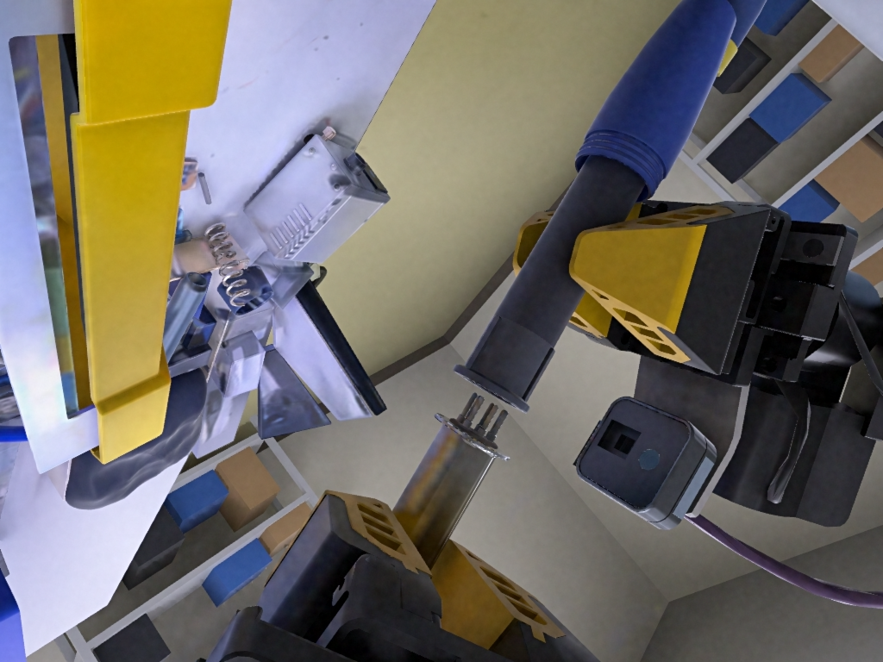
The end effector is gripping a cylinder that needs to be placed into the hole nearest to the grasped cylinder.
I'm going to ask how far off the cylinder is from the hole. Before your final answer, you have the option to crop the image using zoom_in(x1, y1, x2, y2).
zoom_in(370, 300, 590, 520)
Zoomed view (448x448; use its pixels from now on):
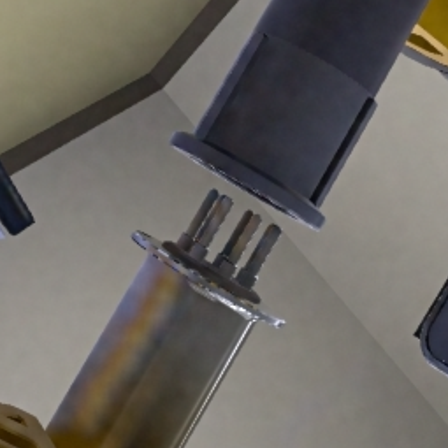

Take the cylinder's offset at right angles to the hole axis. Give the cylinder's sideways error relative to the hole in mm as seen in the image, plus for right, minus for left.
+2.6 mm
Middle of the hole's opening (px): [242, 187]
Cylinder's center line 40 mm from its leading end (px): [124, 421]
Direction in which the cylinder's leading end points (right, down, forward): [0.51, -0.86, 0.07]
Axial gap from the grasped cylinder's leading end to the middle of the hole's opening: 2.9 mm
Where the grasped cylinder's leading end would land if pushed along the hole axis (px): [257, 193]
